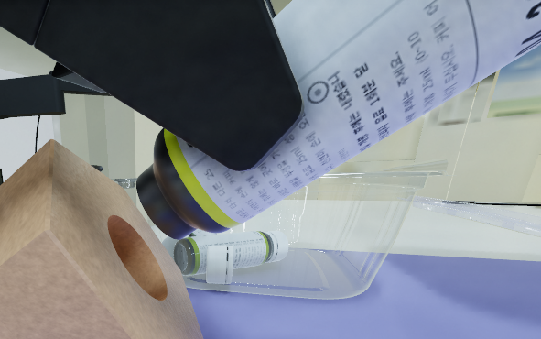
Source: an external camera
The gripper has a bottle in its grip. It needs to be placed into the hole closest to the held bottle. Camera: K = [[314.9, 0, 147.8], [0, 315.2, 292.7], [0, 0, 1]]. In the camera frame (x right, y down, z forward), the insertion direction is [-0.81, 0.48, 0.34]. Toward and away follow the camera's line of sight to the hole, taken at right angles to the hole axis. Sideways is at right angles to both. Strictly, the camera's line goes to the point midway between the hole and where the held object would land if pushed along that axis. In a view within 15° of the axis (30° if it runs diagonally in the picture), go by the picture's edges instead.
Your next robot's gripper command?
Tilt the bottle's back end 16° farther from the camera, pivoting on its leading end. Shift the bottle 0.0067 m down in the image and 0.0079 m farther from the camera. Then slide it straight in.
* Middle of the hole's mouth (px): (139, 257)
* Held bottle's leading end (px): (163, 206)
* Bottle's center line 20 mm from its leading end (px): (245, 144)
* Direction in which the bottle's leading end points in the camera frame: [-0.71, 0.40, 0.58]
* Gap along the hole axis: 0.0133 m
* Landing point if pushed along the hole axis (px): (115, 239)
